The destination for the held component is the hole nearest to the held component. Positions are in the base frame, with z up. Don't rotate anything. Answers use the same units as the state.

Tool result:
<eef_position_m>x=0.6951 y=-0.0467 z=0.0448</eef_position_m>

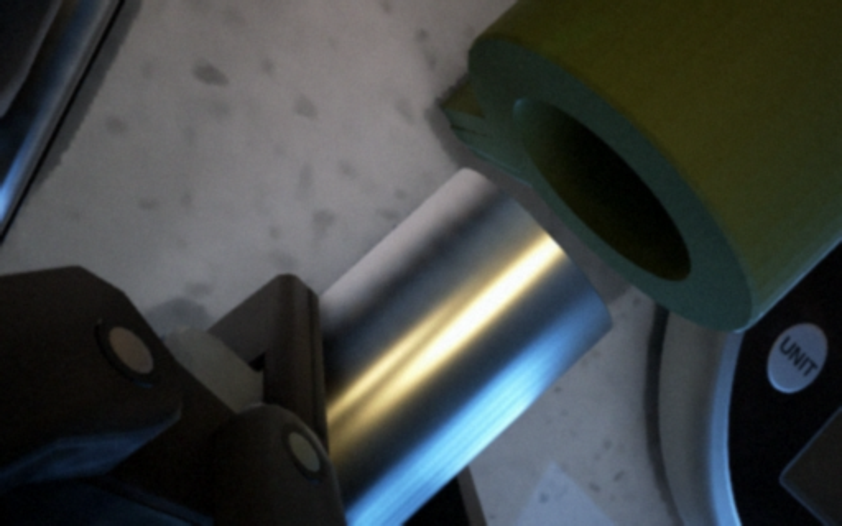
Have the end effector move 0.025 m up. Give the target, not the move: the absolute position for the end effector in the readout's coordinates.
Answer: x=0.6951 y=-0.0467 z=0.0698
